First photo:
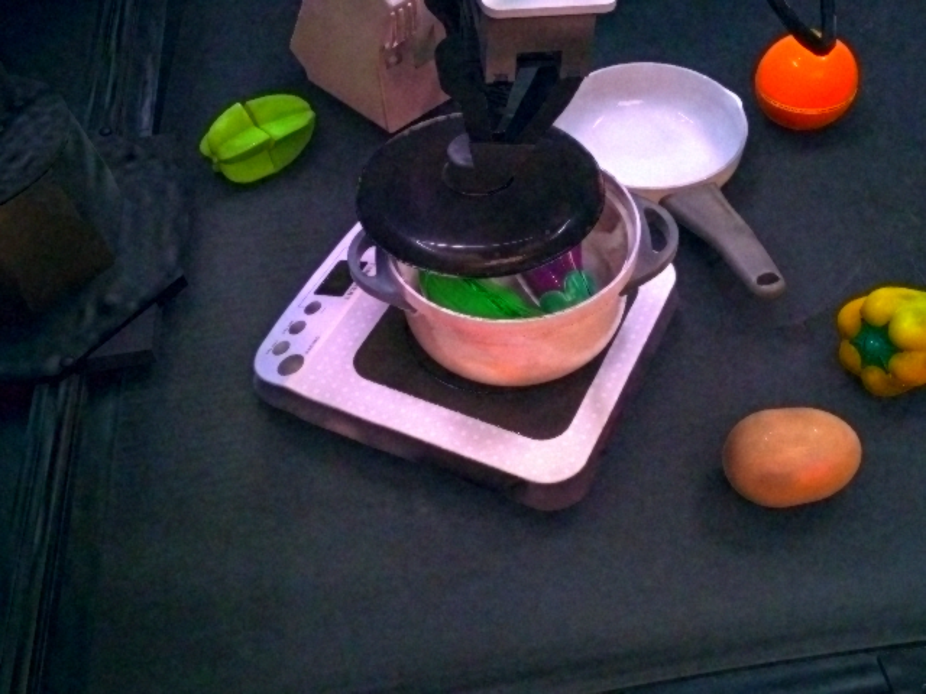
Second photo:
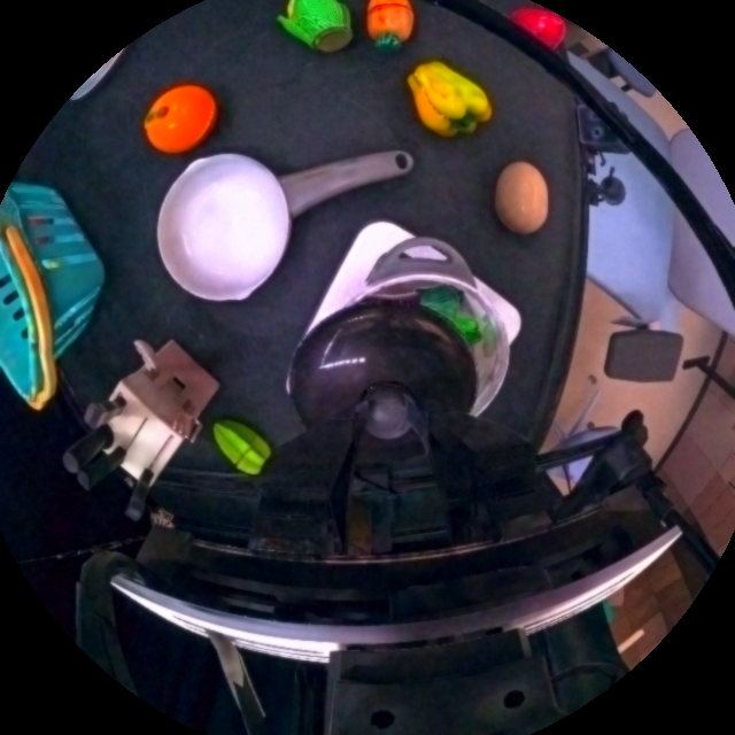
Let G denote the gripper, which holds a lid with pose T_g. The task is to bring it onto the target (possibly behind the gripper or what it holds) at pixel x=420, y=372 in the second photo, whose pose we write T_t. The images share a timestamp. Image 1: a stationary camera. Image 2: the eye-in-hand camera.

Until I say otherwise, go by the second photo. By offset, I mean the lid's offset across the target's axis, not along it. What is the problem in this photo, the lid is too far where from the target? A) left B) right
A
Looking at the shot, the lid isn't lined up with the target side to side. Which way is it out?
Left
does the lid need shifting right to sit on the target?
yes
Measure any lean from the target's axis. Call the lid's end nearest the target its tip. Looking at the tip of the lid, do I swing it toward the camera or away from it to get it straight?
Toward
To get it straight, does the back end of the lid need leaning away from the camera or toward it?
Away from the camera
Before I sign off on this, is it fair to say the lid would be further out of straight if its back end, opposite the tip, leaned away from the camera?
No
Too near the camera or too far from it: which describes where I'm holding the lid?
Too far from it.
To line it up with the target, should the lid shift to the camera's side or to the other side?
the camera's side
